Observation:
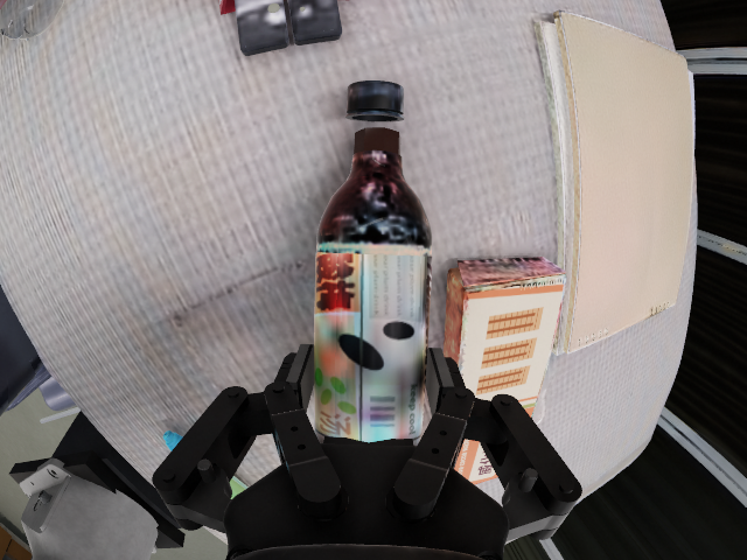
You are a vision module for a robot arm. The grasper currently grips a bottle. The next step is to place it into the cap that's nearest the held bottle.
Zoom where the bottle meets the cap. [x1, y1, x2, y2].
[260, 60, 500, 300]
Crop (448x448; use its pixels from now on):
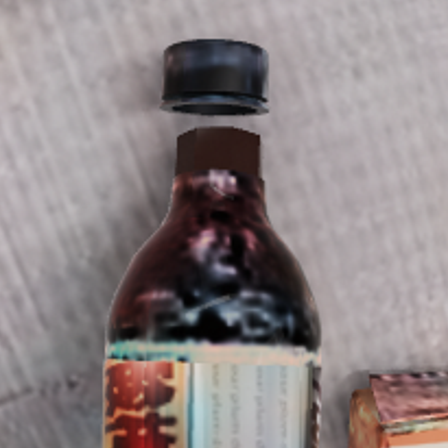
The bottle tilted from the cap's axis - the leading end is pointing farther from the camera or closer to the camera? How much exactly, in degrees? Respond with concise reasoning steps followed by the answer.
If it were straight, the bottle would be seen about 85° from end-on
It's seen about 70° from end-on
Its tail end leans 85 - 70 = 15° closer to the camera, so its leading end points farther from the camera
Answer: 15 degrees farther
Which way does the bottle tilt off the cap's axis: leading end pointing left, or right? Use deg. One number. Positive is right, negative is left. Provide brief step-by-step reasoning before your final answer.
Leading end at (221, 140)
50 mm back along its center line: (215, 310)
If it were straight, that would be at (215, 308)
The difference has a component of 0.7 px left
At about 3.47 px/mm, that's 0.7 / 3.47 = 0.2 mm
Its tail end leans asin(0.2 / 50) = 0° that way
Answer: 0
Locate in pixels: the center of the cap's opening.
(214, 109)
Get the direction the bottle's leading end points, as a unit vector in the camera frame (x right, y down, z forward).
[0.03, -1.00, -0.09]
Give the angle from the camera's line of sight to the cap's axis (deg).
82
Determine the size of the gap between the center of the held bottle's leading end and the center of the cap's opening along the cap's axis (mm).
8.8
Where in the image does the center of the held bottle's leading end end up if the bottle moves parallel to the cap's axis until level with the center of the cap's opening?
(221, 111)
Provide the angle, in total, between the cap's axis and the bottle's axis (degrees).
14
